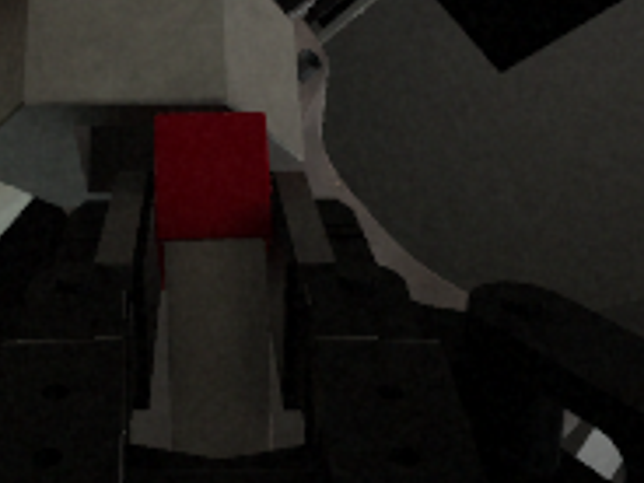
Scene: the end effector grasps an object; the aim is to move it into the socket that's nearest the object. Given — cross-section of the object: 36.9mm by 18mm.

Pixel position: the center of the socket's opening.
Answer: [130, 162]
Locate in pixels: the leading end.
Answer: [207, 152]
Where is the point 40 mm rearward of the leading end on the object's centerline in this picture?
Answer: [216, 388]
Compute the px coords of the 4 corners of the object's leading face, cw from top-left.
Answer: [153, 112], [266, 110], [252, 184], [160, 186]
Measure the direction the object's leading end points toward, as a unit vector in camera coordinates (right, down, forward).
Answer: [-0.02, -0.90, 0.43]
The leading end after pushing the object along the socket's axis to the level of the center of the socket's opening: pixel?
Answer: [207, 136]
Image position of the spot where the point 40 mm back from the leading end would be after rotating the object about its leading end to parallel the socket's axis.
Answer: [214, 388]
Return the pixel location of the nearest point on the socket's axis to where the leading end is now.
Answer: [130, 177]
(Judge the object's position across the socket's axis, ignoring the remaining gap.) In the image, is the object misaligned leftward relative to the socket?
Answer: No
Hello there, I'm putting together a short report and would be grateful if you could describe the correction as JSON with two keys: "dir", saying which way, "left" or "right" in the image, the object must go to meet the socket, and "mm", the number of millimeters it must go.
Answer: {"dir": "left", "mm": 14.3}
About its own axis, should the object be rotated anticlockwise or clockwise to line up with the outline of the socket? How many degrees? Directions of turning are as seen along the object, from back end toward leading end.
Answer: Clockwise, 1°
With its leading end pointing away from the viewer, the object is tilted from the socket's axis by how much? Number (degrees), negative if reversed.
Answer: +1
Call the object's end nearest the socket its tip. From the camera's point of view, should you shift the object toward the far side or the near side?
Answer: The far side
